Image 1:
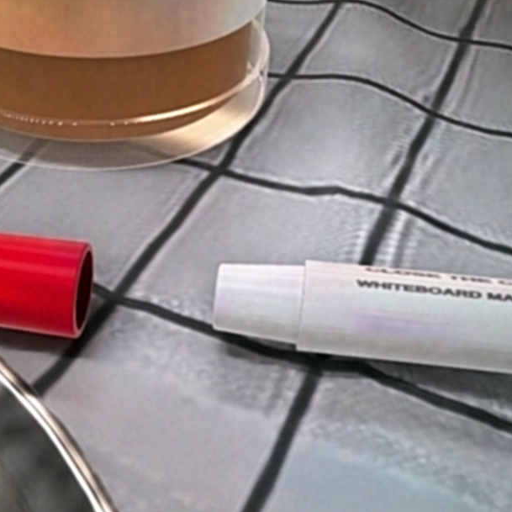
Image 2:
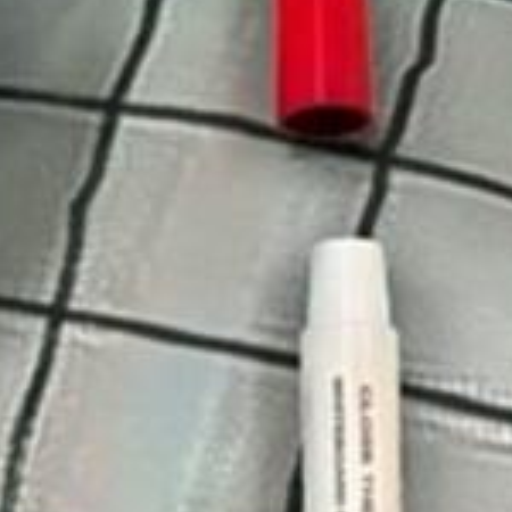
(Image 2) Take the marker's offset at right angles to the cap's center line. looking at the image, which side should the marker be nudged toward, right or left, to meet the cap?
left
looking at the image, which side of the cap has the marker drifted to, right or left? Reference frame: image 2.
right
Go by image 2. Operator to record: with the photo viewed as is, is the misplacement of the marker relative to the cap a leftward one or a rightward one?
Rightward
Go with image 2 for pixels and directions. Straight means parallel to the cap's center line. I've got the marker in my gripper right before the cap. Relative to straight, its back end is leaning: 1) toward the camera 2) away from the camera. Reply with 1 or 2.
1
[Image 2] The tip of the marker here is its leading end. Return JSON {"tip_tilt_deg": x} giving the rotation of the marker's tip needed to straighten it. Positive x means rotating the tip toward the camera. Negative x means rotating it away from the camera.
{"tip_tilt_deg": 3}
